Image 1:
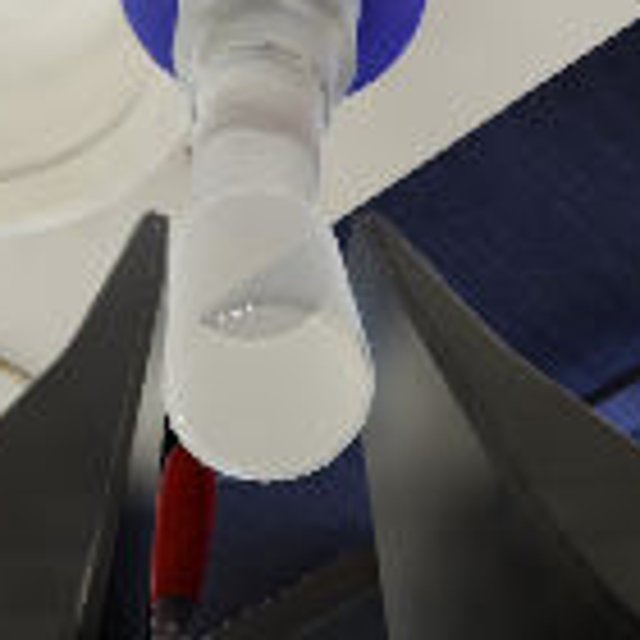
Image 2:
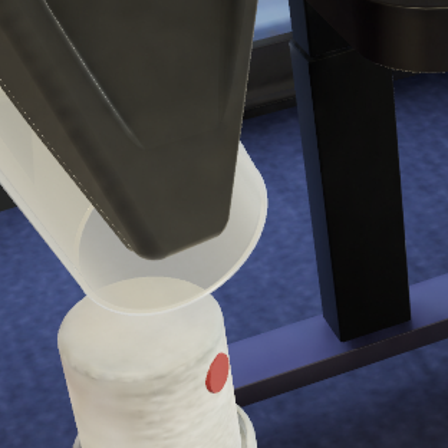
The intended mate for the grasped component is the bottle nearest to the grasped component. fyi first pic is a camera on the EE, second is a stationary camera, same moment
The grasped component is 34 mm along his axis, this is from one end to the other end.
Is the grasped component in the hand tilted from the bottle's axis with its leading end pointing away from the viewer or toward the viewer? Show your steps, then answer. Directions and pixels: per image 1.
If it were straight, the grasped component would be seen about 44° from end-on
It's seen about 22° from end-on
Its rear end leans 44 - 22 = 22° toward the viewer, so its leading end points away from the viewer
=> Away
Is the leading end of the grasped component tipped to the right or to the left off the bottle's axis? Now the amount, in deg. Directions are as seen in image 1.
4° left
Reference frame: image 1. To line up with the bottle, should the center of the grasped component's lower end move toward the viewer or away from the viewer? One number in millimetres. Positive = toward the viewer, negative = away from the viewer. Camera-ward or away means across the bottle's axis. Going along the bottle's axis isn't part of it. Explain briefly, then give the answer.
Image 1: leading end at (254, 267), bottle at (253, 185)
Image 2: leading end at (168, 227), bottle at (139, 321)
Let g be the gap along the axis, d the offset away from image 1's camera, and s the offset to the right in image 1
s ≈ 0.9 mm
In image 1 it looks 10.5 mm out along the axis: 0.64 g + 0.77 d = 10.5
In image 2 it looks 5.0 mm across the axis (right is positive): 0.67 d - 0.74 s = 5.0
Solving: g = 6.2 mm, d = 8.5 mm
=> 8.5
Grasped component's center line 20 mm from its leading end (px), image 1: (262, 334)
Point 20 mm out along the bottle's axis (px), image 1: (244, 296)
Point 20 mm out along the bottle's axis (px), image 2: (105, 156)
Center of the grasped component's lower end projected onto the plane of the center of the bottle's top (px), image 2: (177, 275)
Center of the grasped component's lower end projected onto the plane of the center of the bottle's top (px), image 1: (256, 235)
